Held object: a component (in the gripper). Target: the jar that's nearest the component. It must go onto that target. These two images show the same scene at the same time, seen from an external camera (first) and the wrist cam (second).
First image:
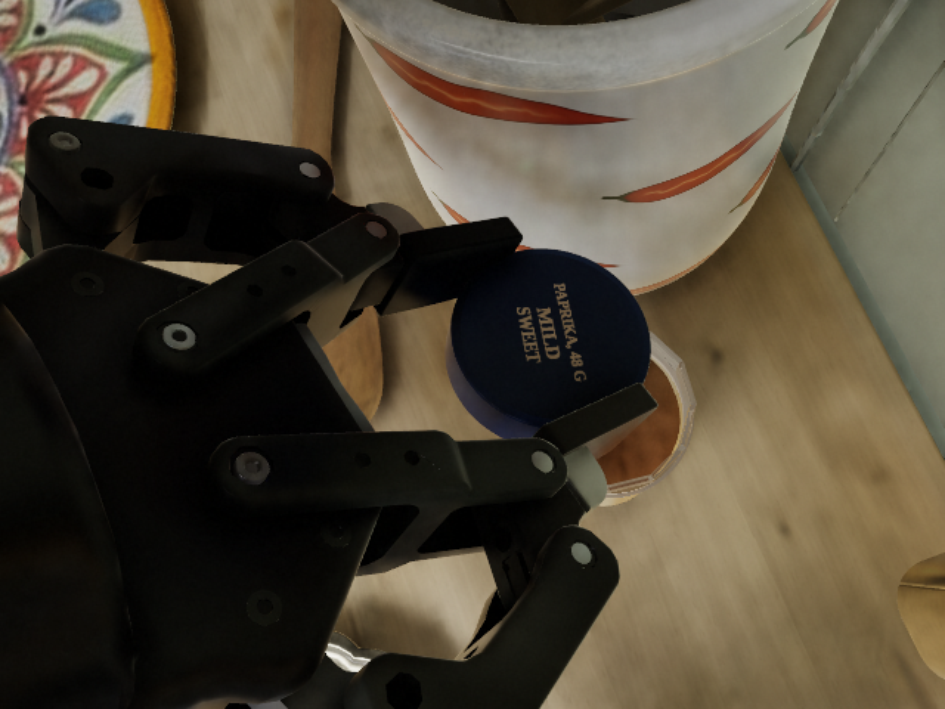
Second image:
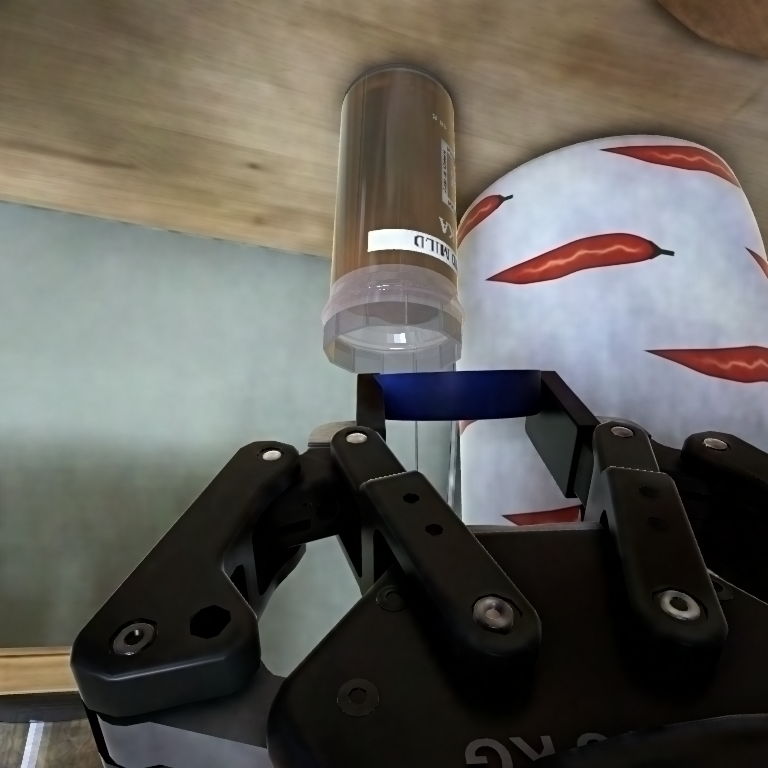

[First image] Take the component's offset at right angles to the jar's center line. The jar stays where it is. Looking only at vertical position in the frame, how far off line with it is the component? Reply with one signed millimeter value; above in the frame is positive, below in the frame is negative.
+11.0 mm
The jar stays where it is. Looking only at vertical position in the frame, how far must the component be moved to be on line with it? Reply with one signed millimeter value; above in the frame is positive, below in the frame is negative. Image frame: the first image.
-11.0 mm
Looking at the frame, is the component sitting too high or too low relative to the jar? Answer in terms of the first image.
Too high
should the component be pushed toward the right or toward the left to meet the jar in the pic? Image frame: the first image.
toward the right
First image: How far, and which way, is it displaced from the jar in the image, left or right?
16.4 mm left
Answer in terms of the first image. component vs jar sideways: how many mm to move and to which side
16.4 mm, right
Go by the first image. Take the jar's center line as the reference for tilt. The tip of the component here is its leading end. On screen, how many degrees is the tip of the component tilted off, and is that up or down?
14°, down
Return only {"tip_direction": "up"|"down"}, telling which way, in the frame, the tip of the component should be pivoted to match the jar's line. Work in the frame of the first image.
{"tip_direction": "up"}
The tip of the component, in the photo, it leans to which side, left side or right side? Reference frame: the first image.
left
